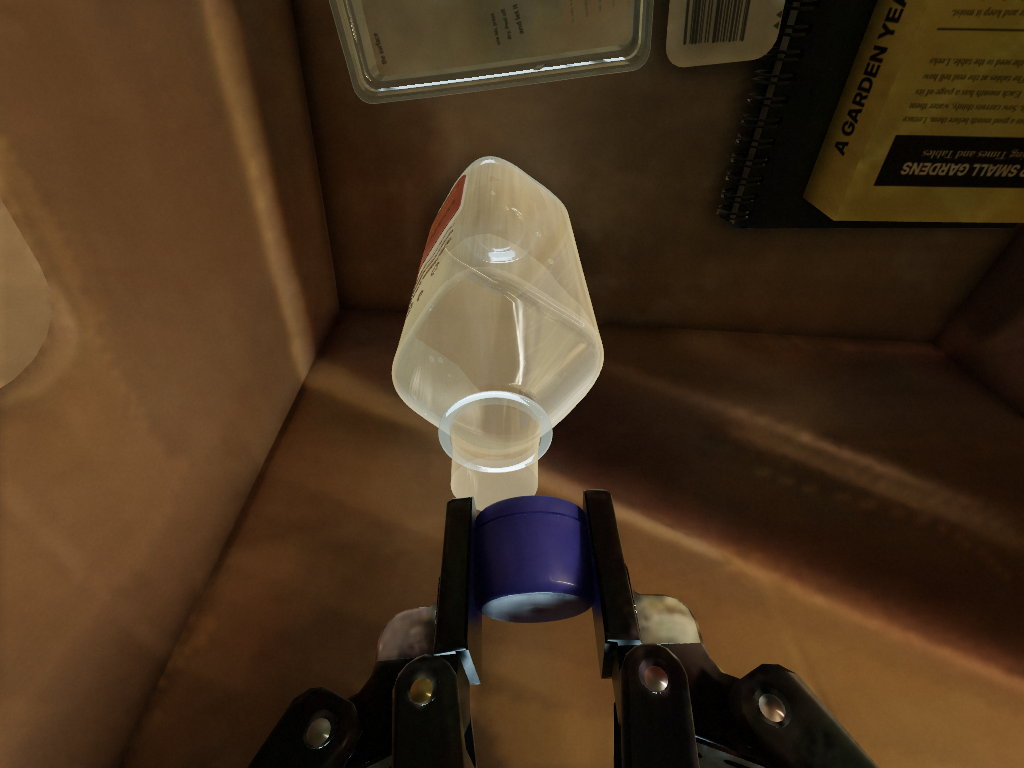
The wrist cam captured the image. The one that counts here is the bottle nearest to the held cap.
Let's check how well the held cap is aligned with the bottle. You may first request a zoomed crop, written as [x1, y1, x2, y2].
[360, 380, 650, 670]
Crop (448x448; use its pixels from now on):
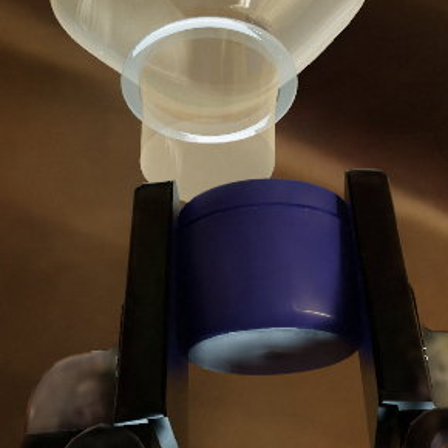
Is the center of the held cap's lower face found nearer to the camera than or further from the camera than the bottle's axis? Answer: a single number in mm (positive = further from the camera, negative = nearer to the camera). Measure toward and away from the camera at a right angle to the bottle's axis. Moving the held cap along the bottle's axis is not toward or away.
6.0
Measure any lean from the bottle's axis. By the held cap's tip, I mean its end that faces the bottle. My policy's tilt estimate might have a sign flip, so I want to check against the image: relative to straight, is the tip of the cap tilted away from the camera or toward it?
The tip is tilted toward the camera.
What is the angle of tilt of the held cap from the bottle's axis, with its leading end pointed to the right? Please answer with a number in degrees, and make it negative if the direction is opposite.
-1
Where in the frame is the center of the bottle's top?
(208,164)
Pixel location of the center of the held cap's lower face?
(263,216)
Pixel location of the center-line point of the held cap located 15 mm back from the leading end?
(268,307)
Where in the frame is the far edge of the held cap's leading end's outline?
(261,249)
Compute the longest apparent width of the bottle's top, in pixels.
134
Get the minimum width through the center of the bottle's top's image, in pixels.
84
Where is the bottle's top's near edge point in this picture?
(205,118)
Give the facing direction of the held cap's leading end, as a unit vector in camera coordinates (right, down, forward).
[-0.03, -0.77, 0.64]
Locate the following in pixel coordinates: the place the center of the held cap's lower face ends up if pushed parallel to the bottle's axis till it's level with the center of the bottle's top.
(261,184)
